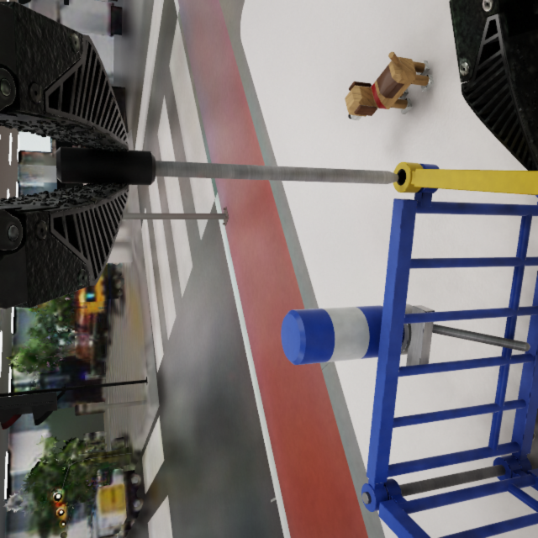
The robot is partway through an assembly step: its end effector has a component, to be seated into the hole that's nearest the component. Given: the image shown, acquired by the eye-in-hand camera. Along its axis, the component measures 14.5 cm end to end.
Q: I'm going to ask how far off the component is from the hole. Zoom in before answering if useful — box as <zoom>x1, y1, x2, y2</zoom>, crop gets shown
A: <zoom>330, 120, 430, 220</zoom>
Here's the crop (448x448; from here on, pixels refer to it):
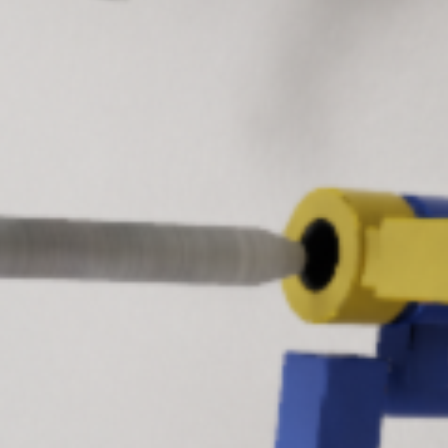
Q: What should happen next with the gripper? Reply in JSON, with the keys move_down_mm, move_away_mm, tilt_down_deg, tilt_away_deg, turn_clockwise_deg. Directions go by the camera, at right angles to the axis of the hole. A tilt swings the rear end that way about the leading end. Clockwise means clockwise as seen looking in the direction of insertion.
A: {"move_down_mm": -0.4, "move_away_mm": 1.6, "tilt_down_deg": -1, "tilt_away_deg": -1, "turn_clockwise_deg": 0}
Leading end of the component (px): (296, 258)
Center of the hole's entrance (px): (317, 255)
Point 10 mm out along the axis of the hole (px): (235, 251)
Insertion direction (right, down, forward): [0.93, -0.02, 0.37]
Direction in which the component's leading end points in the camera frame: [0.94, -0.03, 0.34]
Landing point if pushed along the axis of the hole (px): (326, 260)
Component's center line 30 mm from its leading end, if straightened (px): (39, 244)
